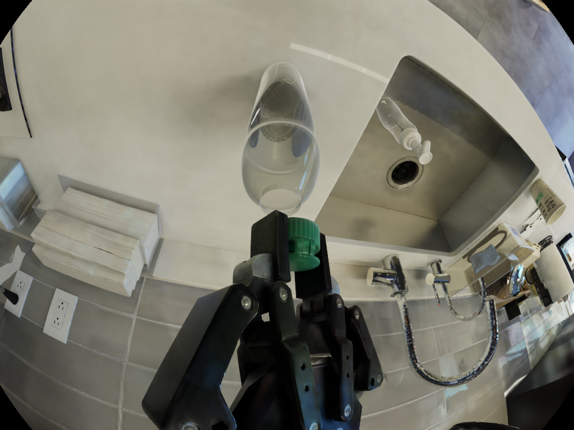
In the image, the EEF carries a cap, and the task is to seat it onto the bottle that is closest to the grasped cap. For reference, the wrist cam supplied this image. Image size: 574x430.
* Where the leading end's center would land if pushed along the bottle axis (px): (292, 211)

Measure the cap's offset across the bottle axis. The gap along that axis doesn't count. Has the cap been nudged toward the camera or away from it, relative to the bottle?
Away from it

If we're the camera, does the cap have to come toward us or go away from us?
toward us

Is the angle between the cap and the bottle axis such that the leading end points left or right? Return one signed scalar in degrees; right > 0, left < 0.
+3

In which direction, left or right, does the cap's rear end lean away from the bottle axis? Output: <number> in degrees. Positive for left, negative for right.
+3
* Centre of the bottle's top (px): (280, 198)

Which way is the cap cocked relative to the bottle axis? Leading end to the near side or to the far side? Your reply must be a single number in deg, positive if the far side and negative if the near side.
-11

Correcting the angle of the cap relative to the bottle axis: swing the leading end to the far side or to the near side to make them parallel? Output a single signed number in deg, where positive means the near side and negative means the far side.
-11
